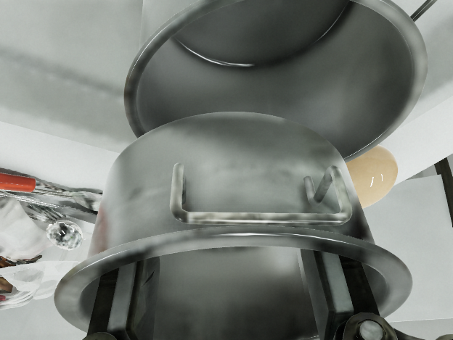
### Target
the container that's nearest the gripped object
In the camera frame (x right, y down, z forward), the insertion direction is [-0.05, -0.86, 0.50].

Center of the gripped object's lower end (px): [226, 190]
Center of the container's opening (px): [271, 115]
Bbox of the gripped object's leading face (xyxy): [111, 107, 341, 241]
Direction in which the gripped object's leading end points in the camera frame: [-0.03, -0.80, 0.60]
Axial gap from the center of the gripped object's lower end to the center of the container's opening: 14.7 mm
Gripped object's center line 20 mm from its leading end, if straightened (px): [230, 241]
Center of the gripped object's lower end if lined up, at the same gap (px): [276, 151]
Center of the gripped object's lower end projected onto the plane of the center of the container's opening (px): [224, 156]
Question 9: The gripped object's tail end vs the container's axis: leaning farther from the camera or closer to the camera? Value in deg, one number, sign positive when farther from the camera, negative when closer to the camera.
-7
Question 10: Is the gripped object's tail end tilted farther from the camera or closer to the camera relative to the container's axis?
Closer
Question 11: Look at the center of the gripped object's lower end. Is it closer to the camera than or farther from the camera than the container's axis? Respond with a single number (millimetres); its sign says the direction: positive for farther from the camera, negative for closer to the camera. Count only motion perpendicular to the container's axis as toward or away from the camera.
22.8
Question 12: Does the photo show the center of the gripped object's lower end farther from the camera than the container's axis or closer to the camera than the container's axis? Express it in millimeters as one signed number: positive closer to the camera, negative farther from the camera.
-22.8
